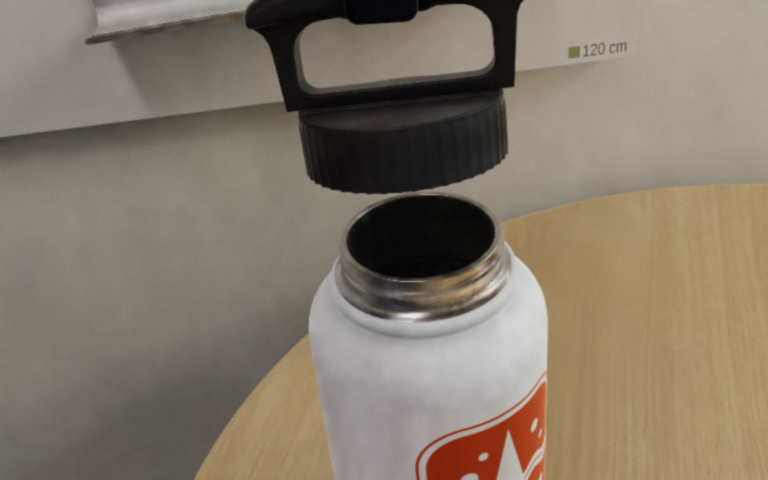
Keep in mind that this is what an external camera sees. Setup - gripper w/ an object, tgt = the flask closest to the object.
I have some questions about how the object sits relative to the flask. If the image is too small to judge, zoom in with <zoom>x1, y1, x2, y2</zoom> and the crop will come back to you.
<zoom>220, 20, 580, 380</zoom>
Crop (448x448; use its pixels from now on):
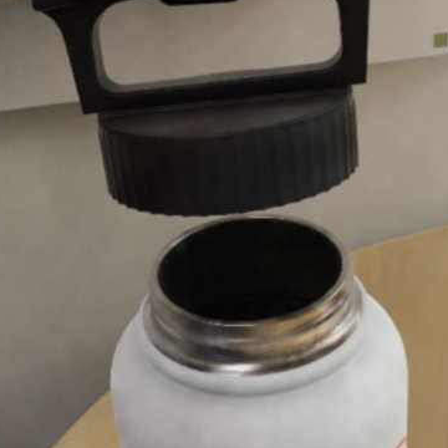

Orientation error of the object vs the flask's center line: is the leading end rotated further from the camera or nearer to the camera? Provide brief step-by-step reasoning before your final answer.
If it were straight, the object would be seen about 61° from end-on
It's seen about 72° from end-on
Its top leans 72 - 61 = 11° further from the camera, so its leading end points nearer to the camera
Answer: Nearer

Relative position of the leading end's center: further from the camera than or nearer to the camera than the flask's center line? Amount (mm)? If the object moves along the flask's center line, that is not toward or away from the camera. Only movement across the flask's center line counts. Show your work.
Leading end at [232, 172], flask at [248, 264]
Gap along the axis ≈ 29.9 mm
Pushed straight on, it lands at [240, 263]
Its miss has a component of 1.3 px further from the camera
Scale that way ≈ 1.93 px/mm
Offset = 1.3 / 1.93 = 0.7 mm
Answer: 0.7 mm further

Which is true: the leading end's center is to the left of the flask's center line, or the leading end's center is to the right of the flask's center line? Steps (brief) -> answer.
Leading end at [232, 172], flask at [248, 264]
Gap along the axis ≈ 29.9 mm
Pushed straight on, it lands at [240, 263]
Its miss has a component of 7.8 px to the left
Scale that way ≈ 3.49 px/mm
Offset = 7.8 / 3.49 = 2.2 mm
Answer: Left

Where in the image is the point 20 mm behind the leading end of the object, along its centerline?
[224, 100]

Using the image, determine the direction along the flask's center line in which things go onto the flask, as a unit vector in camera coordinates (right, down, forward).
[0.09, 0.82, 0.56]
